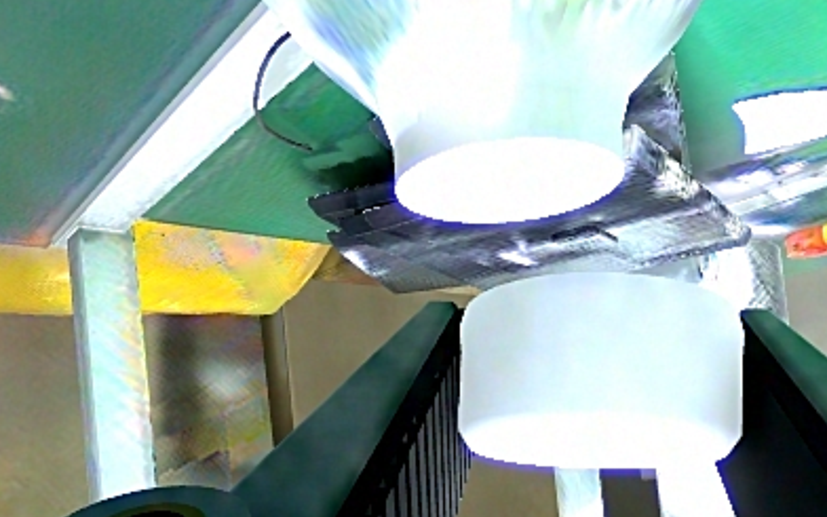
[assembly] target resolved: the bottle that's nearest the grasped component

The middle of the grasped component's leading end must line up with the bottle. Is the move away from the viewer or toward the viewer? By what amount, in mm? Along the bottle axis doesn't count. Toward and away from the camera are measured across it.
0 mm
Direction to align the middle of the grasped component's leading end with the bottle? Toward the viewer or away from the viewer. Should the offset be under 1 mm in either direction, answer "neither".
neither
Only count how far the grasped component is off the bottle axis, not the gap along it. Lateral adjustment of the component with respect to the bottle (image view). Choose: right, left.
Left
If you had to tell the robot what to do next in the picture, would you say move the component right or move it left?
I'd say move it left.
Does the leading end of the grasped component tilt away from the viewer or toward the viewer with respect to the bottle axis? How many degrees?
Away, 8°
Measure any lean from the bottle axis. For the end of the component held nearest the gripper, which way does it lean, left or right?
left
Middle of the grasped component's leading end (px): x=600, y=322
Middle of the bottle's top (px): x=511, y=186
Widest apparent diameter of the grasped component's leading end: 279 px
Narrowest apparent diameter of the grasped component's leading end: 88 px
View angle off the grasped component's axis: 72°
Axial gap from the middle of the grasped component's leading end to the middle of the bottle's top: 19 mm
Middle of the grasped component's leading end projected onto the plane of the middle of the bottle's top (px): x=583, y=176
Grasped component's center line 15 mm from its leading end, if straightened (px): x=613, y=437
